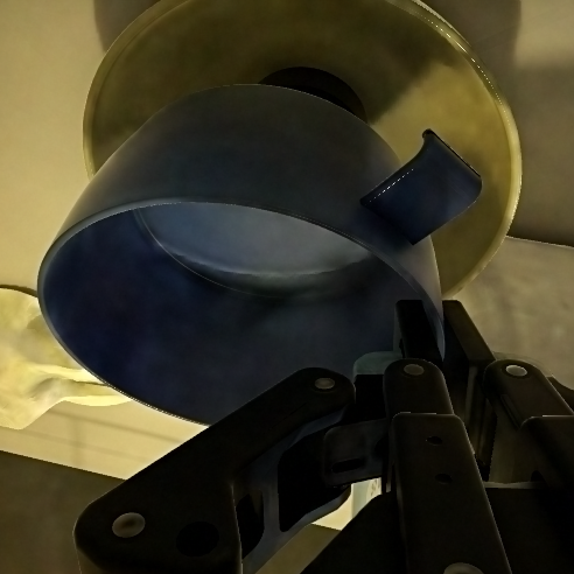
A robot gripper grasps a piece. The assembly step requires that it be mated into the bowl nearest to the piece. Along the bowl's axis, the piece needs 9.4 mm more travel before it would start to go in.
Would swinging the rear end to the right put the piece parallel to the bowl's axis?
No

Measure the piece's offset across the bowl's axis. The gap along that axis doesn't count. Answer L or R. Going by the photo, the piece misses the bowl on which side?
L

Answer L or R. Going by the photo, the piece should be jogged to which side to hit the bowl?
R

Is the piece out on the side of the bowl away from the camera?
No

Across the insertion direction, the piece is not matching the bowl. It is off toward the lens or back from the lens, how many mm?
Toward the lens, 1 mm.

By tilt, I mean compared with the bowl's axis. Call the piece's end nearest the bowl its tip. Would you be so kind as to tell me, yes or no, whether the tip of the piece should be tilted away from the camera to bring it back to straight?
Yes

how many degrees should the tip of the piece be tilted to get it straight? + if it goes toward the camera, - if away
-4°

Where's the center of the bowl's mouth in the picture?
x=294, y=198

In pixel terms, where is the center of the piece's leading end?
x=268, y=208

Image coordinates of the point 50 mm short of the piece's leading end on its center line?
x=241, y=337

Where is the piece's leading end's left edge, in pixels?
x=126, y=176

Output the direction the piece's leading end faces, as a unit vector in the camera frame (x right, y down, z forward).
[0.12, -0.78, 0.62]
